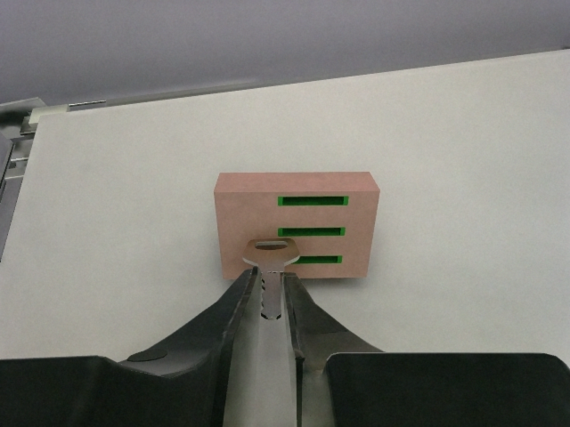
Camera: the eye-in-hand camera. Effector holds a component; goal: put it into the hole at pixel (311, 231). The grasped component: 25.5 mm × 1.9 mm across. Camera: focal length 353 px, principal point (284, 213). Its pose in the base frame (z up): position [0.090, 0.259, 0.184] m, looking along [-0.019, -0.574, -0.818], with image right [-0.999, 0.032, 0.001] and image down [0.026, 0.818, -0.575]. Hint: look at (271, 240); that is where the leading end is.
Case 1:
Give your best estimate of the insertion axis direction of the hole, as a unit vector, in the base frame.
[0.00, -0.91, -0.42]

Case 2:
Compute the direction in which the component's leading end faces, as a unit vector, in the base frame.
[0.00, -0.90, -0.44]

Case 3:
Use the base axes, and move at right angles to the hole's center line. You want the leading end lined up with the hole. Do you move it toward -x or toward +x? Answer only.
-x

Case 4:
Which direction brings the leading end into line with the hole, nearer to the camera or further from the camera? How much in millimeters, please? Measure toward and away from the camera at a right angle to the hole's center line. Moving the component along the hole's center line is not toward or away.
Nearer, 0.9 mm

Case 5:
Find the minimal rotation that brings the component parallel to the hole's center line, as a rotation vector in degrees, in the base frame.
[-1, 0, 0]

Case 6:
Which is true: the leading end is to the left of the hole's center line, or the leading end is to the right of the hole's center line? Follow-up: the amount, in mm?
Left, 19.4 mm

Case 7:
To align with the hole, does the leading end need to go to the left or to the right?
Right

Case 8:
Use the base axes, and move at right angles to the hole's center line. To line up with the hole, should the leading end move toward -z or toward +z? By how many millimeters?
+z, 1.9 mm

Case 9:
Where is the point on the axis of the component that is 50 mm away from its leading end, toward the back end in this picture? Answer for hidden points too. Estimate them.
(270, 318)

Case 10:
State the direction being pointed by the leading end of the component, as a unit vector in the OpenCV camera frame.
[-0.03, -0.48, 0.88]

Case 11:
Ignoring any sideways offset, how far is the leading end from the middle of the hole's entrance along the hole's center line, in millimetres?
2.9 mm

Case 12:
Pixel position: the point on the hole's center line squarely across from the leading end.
(312, 235)

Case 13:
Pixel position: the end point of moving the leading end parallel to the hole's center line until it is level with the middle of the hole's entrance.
(271, 236)

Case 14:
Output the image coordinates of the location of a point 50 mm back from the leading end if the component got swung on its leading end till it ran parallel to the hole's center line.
(270, 320)
